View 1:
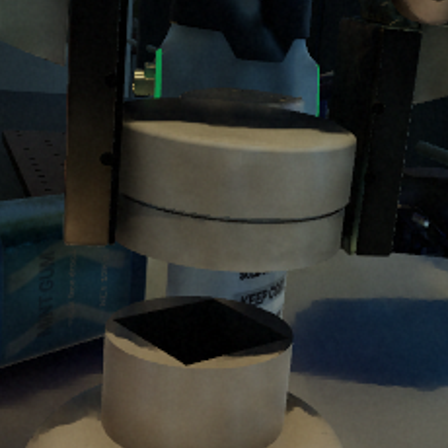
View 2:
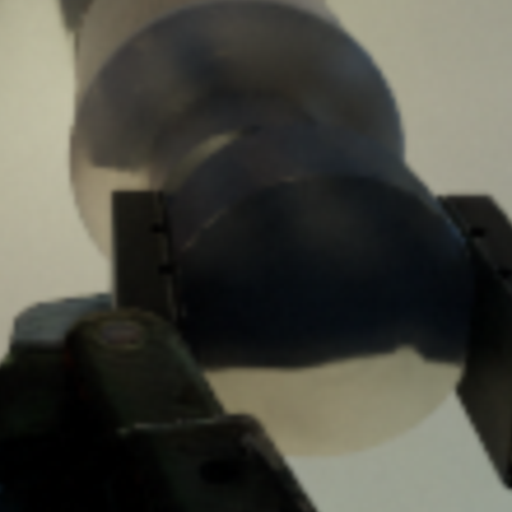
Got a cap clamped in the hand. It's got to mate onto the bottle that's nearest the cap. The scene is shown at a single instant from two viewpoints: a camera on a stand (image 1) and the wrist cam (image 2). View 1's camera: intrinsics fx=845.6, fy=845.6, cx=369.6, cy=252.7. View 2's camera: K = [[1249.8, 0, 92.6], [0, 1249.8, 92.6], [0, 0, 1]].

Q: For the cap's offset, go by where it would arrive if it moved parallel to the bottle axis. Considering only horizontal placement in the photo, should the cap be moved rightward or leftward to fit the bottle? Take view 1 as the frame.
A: It should be moved leftward.
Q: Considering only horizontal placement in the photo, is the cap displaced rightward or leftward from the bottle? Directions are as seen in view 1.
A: It's displaced rightward.
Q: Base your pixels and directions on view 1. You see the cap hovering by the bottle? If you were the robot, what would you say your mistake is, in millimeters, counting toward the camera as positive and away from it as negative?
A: -3.6 mm
